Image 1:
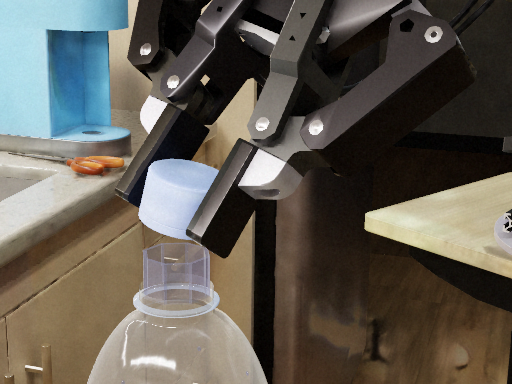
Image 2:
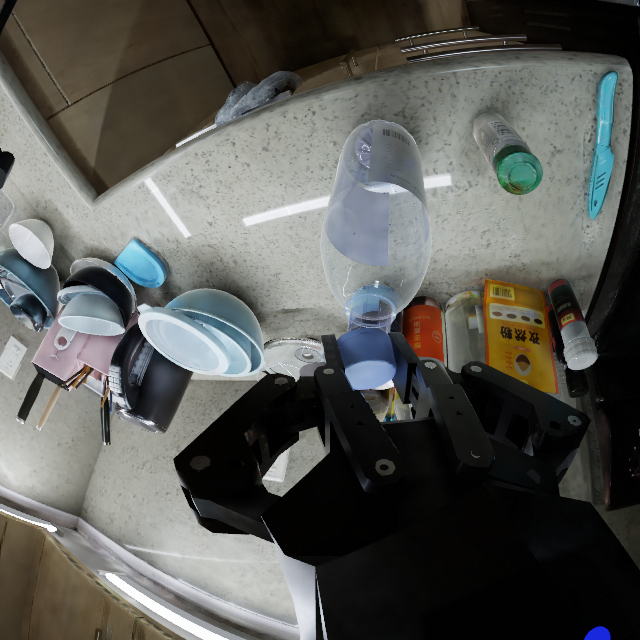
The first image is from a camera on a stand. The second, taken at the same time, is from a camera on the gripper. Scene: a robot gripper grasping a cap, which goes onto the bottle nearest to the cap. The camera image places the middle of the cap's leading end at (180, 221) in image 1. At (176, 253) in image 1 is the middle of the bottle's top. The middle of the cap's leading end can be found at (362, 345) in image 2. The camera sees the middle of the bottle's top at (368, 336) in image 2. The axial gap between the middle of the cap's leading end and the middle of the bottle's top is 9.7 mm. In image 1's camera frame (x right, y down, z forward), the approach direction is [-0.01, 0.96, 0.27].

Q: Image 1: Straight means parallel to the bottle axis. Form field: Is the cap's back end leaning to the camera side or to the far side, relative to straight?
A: The back end leans 5.7° to the camera side.
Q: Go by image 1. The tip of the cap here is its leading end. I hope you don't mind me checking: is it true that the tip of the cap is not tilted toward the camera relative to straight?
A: Yes
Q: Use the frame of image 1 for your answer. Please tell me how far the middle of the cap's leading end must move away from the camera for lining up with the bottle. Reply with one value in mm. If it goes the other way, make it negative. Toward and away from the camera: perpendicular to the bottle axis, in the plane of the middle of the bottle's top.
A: -6
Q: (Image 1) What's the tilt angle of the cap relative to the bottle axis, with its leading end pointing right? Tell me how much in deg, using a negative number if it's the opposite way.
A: -11.8
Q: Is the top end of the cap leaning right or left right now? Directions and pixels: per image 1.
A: Right
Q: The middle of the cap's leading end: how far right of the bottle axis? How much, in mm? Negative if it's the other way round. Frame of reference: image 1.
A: 2
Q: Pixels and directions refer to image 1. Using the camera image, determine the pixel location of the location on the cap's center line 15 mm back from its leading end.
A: (188, 183)
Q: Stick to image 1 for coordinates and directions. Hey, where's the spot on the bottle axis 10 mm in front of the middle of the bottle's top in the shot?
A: (175, 226)
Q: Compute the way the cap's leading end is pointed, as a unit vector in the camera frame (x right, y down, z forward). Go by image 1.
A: [-0.22, 0.91, 0.34]
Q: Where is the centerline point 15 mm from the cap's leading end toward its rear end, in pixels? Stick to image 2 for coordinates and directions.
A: (366, 370)
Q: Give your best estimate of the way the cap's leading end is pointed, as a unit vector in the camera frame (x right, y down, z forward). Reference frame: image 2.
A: [-0.05, -0.76, 0.65]
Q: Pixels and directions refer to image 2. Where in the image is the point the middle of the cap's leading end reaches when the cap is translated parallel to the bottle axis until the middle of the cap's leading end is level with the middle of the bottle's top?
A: (364, 330)
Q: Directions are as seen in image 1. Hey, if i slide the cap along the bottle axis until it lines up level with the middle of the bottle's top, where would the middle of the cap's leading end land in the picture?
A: (180, 247)
